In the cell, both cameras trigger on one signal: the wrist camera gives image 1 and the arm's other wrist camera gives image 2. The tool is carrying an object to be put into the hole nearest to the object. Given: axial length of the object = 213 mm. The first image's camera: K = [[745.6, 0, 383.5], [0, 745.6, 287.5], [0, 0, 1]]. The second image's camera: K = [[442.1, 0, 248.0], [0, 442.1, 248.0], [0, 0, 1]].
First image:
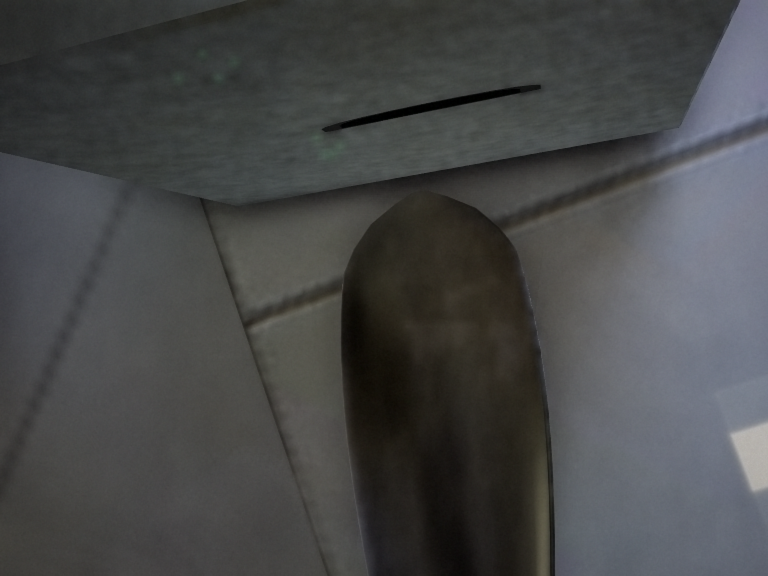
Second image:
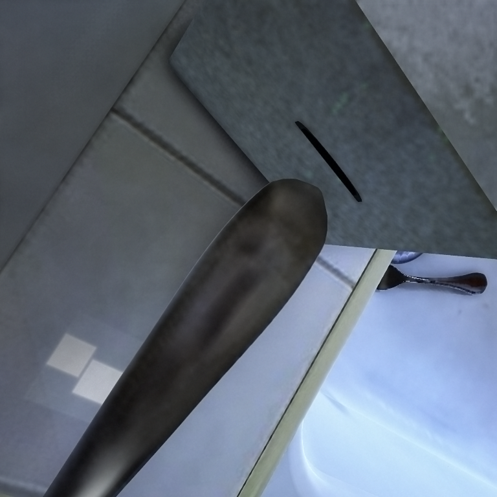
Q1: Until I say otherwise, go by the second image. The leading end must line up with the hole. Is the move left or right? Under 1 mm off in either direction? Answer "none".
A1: left

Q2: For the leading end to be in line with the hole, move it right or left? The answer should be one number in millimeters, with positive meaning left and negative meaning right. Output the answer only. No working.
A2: +1.9

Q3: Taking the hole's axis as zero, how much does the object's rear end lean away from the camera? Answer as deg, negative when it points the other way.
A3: -7

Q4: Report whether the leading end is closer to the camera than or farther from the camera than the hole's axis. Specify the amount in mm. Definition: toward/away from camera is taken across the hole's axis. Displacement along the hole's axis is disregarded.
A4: closer, 7.0 mm

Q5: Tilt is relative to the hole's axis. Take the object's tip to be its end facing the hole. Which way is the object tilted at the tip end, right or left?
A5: Left
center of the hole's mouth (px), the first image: (425,107)
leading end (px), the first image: (418,193)
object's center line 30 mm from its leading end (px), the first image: (450,480)
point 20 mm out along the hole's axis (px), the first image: (447,277)
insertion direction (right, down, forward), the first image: [-0.12, -0.99, 0.04]
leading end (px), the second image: (317,189)
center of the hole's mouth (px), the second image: (331,162)
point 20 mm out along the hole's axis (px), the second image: (278,219)
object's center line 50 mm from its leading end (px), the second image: (172,373)
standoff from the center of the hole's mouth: 11.0 mm
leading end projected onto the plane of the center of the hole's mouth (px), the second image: (347,157)
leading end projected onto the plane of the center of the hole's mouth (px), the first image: (405,92)

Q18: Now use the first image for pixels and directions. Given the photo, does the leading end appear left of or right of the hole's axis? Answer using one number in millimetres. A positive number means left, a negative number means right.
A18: +2.0

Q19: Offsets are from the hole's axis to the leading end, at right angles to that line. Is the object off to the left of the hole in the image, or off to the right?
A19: It's off to the left.

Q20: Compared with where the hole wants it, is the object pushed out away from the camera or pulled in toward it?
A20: Pulled in

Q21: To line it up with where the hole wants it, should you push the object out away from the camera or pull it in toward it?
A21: Push out
